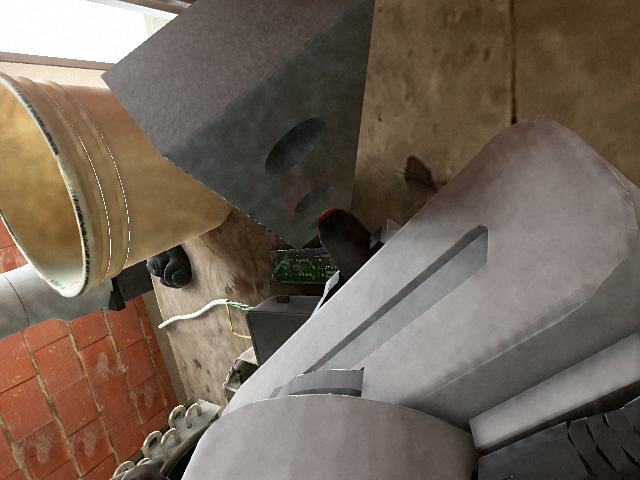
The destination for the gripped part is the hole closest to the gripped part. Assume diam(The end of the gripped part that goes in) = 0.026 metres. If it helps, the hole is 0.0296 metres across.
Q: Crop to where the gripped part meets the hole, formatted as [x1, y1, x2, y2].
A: [270, 160, 380, 270]
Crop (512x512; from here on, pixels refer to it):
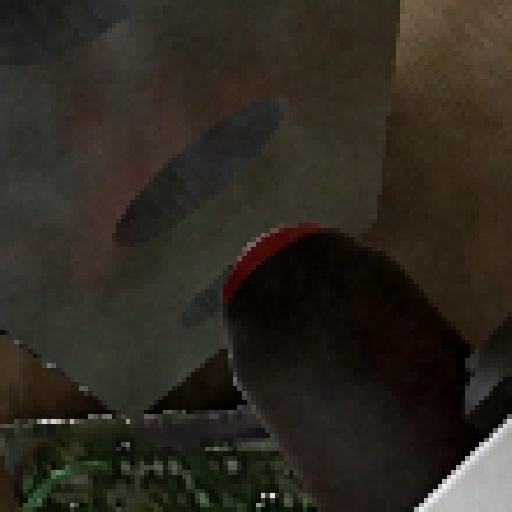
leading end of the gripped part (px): [261, 249]
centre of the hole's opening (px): [200, 174]
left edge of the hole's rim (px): [115, 246]
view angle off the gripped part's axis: 65 degrees
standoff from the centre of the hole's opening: 13.1 mm
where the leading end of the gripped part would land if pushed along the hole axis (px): [198, 174]
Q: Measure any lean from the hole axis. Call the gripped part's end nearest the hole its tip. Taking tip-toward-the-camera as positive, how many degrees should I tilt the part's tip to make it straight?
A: 14 degrees
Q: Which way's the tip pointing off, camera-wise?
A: Away from the camera.
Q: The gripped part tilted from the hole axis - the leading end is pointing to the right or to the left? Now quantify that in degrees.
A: right, 3 degrees
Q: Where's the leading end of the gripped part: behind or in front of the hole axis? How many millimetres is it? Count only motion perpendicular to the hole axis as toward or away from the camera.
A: Hard to tell from this view: probably between 4.0 mm in front and 7.0 mm behind. I'd look again from closer, or from another side.
